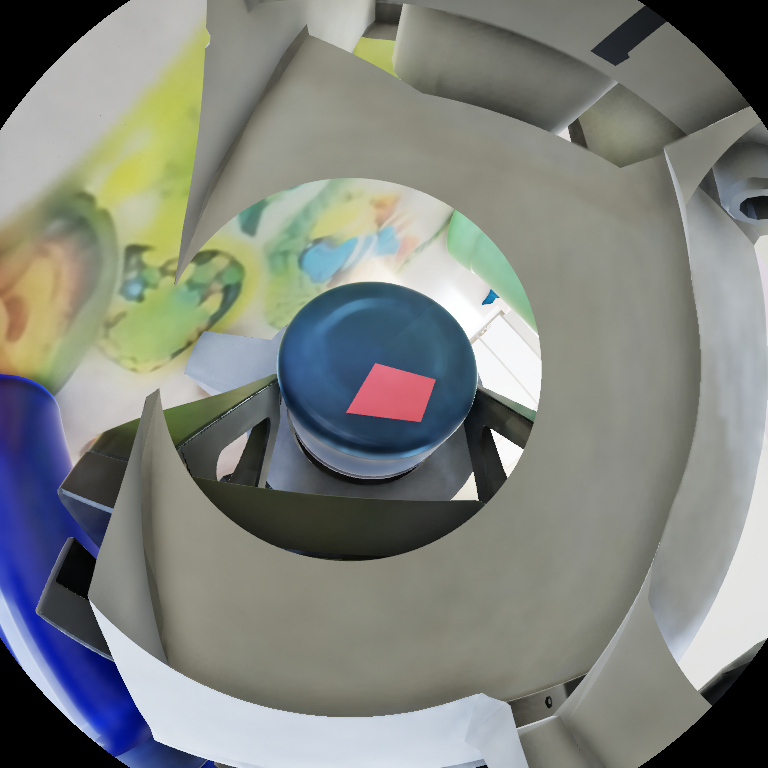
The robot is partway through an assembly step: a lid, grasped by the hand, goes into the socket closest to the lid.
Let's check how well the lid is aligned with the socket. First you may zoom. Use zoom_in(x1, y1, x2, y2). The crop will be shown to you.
zoom_in(200, 250, 510, 560)
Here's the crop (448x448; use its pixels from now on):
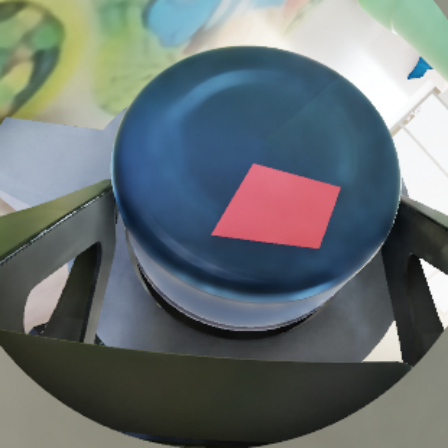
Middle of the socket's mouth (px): (243, 219)
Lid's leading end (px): (245, 216)
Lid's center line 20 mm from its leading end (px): (253, 184)
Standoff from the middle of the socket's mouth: 6.2 mm
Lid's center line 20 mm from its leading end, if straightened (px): (250, 193)
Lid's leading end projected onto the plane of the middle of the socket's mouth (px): (244, 222)
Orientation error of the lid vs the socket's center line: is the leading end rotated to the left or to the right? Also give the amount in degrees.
1 degree left
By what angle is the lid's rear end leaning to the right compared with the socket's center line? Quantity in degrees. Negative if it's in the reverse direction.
1
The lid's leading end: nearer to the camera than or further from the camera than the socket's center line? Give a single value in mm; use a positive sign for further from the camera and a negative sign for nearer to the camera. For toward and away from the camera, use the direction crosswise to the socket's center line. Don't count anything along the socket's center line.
-0.6
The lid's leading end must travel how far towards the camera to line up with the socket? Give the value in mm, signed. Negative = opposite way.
-0.6
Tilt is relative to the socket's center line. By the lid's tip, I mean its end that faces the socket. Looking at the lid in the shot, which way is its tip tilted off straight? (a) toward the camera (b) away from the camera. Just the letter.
a
